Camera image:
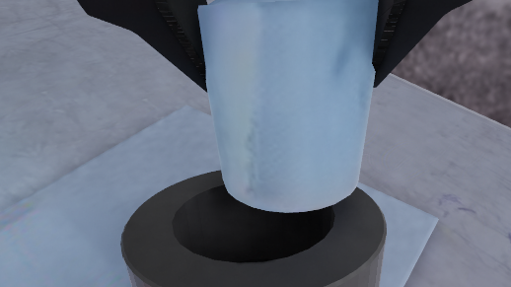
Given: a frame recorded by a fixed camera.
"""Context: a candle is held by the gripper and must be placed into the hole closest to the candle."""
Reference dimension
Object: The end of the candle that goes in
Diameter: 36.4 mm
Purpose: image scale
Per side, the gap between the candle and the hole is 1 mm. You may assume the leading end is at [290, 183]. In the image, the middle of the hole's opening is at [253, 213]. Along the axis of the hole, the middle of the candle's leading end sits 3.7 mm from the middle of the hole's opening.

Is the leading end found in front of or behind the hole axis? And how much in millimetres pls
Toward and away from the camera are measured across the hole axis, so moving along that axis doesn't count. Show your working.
Leading end at [290, 183], hole at [253, 213]
Gap along the axis ≈ 3.7 mm
Pushed straight in, it lands at [290, 195]
Its miss has a component of 16.2 px away from the viewer
Scale that way ≈ 1.9 px/mm
Offset = 16.2 / 1.9 = 8.5 mm
Answer: 8.5 mm behind
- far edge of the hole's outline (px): [254, 180]
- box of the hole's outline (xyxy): [171, 180, 335, 262]
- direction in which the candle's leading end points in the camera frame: [0.05, 0.87, 0.49]
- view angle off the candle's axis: 65 degrees
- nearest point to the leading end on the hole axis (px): [252, 200]
